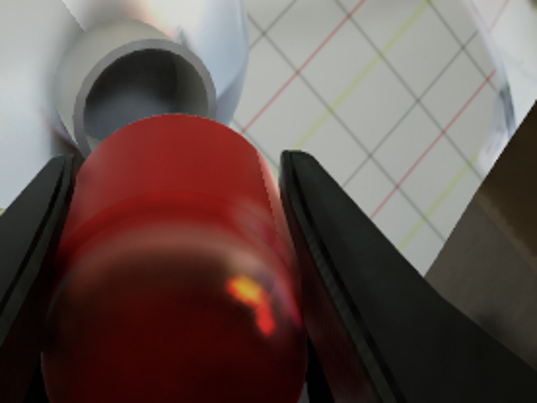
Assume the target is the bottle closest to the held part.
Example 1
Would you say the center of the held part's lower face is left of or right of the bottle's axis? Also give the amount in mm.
0.2 mm right
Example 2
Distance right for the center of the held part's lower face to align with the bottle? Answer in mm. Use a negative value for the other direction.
-0.2
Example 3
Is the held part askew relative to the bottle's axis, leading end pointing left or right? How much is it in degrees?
19° right
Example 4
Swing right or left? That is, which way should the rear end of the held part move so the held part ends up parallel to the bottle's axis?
right
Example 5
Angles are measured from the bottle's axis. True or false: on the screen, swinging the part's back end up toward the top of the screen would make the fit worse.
False
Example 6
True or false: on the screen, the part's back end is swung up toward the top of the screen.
False
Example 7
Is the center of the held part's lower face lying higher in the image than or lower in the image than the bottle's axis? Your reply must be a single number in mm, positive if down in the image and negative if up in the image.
+9.7
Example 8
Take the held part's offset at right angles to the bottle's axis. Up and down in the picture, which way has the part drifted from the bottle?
Down
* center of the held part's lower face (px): (175, 208)
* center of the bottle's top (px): (147, 112)
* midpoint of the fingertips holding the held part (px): (175, 195)
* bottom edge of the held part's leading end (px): (175, 303)
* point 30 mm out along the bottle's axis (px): (229, 196)
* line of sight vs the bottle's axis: 25°
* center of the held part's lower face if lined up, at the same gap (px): (173, 139)
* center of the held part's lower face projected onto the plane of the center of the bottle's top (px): (149, 174)
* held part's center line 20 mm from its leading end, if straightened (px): (237, 288)
